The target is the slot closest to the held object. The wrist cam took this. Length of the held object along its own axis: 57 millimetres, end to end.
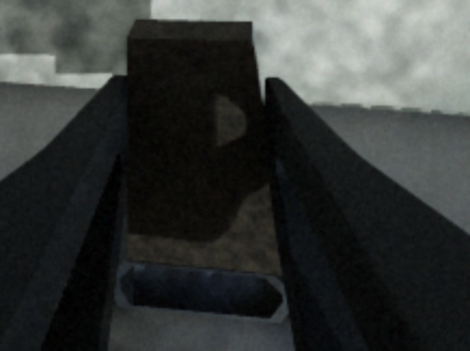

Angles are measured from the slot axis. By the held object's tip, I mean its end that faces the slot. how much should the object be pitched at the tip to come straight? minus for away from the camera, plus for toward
-8.8°
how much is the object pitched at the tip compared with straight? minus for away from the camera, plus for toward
+8.8°
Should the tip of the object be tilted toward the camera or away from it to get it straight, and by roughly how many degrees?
Away from the camera, 8.8°
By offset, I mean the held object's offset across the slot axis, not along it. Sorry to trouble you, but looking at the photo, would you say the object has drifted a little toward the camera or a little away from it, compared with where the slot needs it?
away
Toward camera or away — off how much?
0.7 mm away from the camera.
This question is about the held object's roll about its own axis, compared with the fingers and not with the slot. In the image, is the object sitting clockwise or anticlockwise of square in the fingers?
clockwise
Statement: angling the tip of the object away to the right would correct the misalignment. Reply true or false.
false
